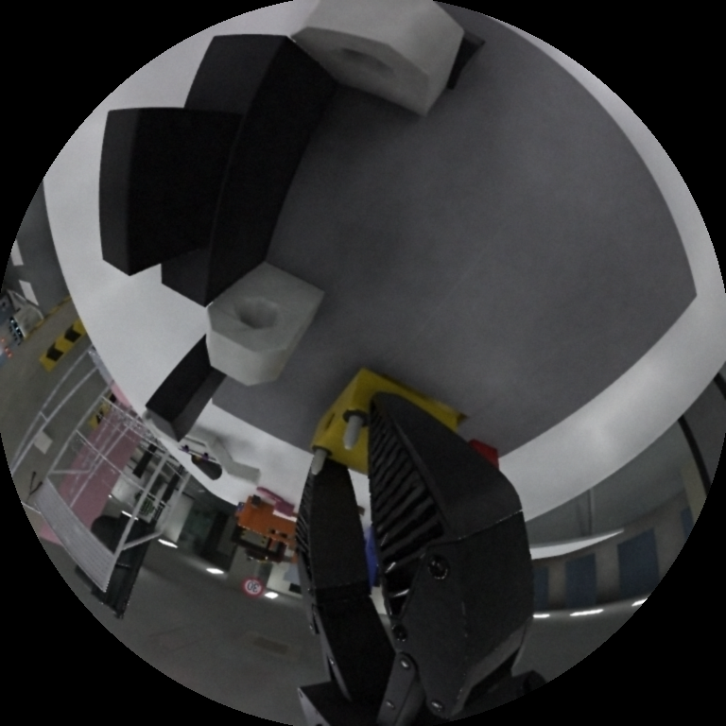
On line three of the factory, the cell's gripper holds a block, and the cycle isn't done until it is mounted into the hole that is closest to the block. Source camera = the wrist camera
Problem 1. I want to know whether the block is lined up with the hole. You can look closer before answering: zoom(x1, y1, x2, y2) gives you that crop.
zoom(230, 270, 490, 530)
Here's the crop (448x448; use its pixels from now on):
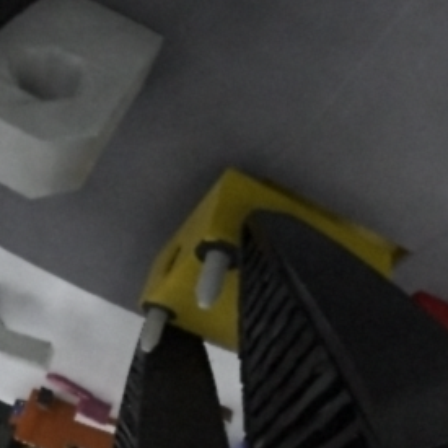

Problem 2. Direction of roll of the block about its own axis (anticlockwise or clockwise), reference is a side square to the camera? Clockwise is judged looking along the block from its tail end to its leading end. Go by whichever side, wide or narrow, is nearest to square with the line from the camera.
Clockwise
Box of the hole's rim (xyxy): [187, 177, 413, 318]

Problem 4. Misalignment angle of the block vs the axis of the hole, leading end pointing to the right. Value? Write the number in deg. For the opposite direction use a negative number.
1

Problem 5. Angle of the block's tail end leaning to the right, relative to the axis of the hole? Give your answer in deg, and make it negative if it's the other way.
-1
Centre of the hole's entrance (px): (294, 262)

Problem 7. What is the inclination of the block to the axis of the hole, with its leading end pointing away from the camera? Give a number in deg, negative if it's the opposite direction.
-1
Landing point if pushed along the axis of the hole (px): (268, 238)
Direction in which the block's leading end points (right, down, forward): [0.21, -0.67, 0.71]
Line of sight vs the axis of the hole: 55 deg
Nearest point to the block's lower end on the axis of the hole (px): (292, 277)
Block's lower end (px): (265, 254)

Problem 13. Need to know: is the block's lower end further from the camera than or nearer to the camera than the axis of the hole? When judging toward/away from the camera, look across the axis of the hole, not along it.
Nearer

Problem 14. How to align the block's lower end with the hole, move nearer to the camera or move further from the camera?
Further
